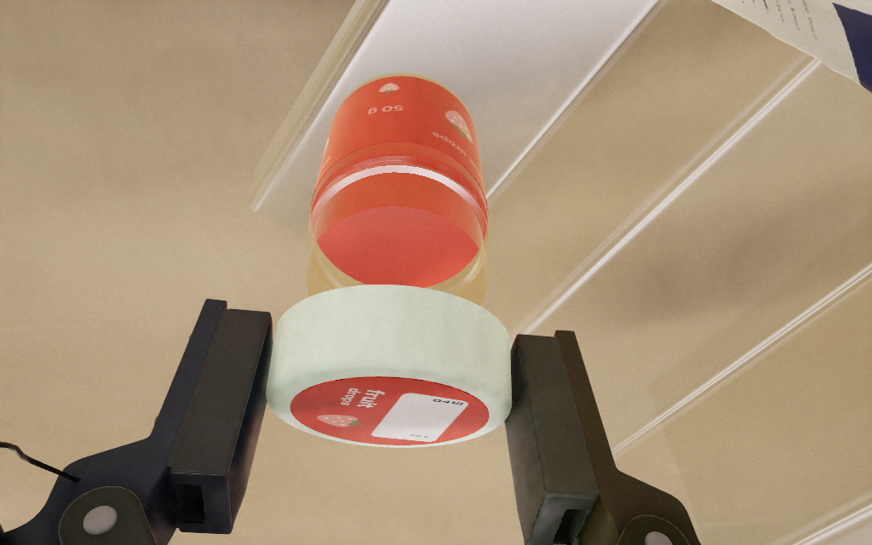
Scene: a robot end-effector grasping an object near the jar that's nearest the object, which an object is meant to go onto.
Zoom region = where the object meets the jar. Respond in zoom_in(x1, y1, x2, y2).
zoom_in(210, 150, 560, 500)
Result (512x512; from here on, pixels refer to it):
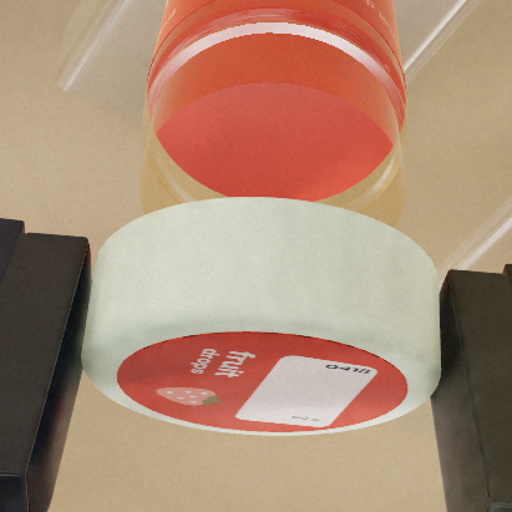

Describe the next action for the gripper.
Swing the object's tail end 20° to the near side, pivoting on its leading end. Move the object 2 mm to the near side. Then push it straight on.

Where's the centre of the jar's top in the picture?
(272, 196)

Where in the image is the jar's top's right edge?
(405, 204)

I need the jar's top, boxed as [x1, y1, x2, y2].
[139, 82, 404, 290]

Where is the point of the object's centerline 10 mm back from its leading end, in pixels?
(264, 339)

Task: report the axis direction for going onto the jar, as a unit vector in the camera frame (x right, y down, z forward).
[-0.01, -0.61, 0.79]

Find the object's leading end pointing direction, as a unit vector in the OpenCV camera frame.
[0.02, -0.85, 0.53]

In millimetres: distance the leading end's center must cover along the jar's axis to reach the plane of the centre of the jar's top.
19 mm

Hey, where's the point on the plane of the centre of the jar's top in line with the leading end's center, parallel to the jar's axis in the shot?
(273, 206)

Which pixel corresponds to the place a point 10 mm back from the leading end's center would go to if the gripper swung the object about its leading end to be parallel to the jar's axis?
(265, 327)
